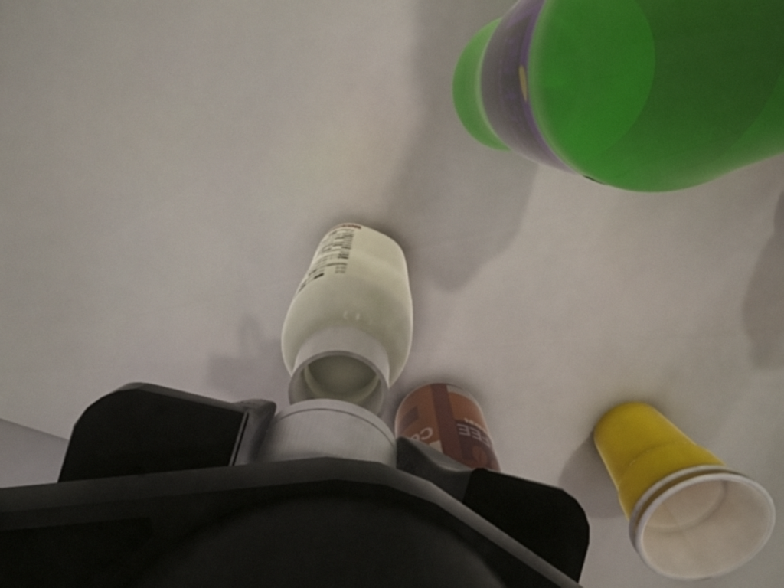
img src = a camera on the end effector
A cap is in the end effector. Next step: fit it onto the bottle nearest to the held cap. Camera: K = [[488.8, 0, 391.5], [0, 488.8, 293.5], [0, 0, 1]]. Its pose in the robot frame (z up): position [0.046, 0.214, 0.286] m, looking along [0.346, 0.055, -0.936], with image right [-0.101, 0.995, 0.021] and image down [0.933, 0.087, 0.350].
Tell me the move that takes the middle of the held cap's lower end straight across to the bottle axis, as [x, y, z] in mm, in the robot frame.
[-4.4, 0.3, 0.0]
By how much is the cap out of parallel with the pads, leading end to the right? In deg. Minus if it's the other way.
0
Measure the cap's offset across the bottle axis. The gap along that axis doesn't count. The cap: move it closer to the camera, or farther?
Closer
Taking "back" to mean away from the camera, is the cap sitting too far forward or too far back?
too far back
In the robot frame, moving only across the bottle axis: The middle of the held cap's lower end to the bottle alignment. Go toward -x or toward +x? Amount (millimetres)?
-x, 4.4 mm
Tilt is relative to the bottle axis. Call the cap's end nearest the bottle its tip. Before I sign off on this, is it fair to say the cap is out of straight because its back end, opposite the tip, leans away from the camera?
Yes
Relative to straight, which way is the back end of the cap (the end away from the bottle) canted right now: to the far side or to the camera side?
Far side
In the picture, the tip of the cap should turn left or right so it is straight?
left
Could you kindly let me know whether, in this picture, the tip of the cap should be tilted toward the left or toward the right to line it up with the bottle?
The tip should be tilted toward the left.
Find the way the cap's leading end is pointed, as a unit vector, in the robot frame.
[-0.19, 0.05, -0.98]
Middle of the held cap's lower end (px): [330, 448]
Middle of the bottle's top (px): [338, 395]
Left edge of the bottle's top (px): [287, 388]
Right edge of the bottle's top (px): [388, 401]
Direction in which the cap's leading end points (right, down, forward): [0.05, -0.52, 0.85]
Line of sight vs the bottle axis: 32°
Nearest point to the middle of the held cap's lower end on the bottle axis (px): [332, 435]
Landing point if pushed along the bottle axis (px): [336, 406]
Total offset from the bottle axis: 4.4 mm
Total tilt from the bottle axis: 12°
